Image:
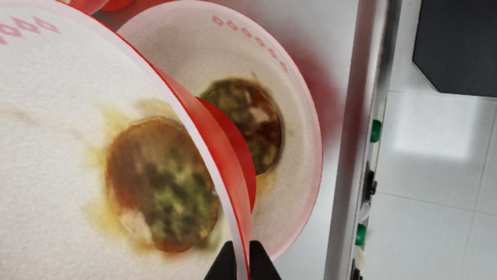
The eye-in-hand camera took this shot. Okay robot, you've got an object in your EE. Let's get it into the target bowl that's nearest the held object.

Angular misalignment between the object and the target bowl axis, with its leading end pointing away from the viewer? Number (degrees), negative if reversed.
1.0
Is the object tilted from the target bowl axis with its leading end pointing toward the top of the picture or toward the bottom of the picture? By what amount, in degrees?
Up, 1.4°
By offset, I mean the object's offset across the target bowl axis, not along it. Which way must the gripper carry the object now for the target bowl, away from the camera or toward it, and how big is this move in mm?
Toward the camera, 5 mm.
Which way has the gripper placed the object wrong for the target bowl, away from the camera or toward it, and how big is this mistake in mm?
Away from the camera, 5 mm.
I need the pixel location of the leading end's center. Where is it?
(179, 175)
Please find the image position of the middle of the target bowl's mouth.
(182, 148)
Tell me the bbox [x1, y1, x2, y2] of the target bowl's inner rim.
[84, 6, 315, 275]
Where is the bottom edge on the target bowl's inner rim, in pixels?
(230, 274)
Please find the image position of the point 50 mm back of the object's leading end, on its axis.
(123, 203)
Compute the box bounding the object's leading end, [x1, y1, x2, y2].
[115, 92, 256, 252]
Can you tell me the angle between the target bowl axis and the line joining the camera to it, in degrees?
36.8°
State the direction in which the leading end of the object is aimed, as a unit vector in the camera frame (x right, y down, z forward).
[0.39, -0.18, 0.90]
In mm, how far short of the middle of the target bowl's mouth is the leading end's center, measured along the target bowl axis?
6 mm
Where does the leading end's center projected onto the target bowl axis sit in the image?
(177, 149)
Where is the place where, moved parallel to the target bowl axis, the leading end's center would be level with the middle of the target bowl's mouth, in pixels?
(185, 173)
